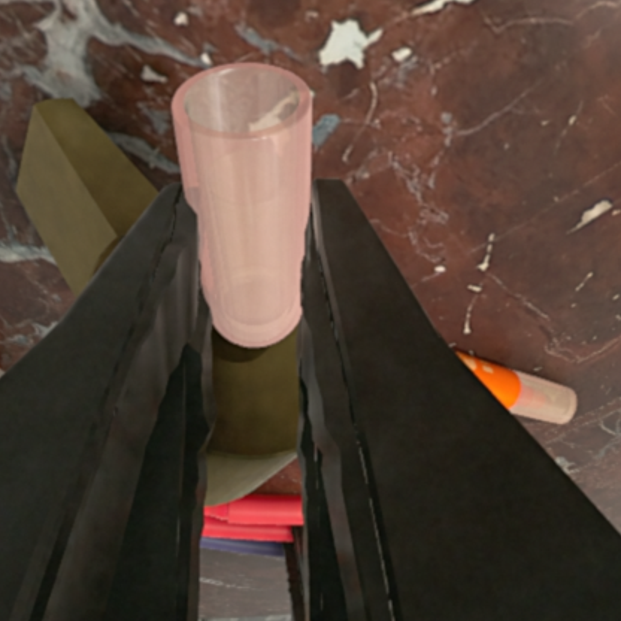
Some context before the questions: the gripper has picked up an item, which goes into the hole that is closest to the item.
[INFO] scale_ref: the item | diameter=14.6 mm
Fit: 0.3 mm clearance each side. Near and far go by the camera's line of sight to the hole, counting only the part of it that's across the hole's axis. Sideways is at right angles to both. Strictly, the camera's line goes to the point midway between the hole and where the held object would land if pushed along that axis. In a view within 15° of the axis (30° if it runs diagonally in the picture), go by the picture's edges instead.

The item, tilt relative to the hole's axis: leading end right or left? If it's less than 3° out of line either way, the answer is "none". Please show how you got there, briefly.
Leading end at [255, 305]
30 mm back along its center line: [244, 141]
If it were straight, that would be at [363, 154]
The difference has a component of 103.2 px left
At about 9.04 px/mm, that's 103.2 / 9.04 = 11.4 mm
Its back end leans asin(11.4 / 30) = 22° that way, so its leading end points right
So: Right

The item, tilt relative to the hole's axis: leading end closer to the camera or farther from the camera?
Farther

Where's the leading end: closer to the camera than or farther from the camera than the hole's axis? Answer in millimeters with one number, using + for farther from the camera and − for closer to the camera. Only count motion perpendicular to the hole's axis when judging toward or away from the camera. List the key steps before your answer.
Leading end at [255, 305], hole at [230, 321]
Gap along the axis ≈ 9.5 mm
Pushed straight in, it lands at [231, 339]
Its miss has a component of 14.2 px closer to the camera
Scale that way ≈ 4.76 px/mm
Offset = 14.2 / 4.76 = 3.0 mm
So: -3.0
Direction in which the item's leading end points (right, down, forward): [0.03, 0.70, 0.71]
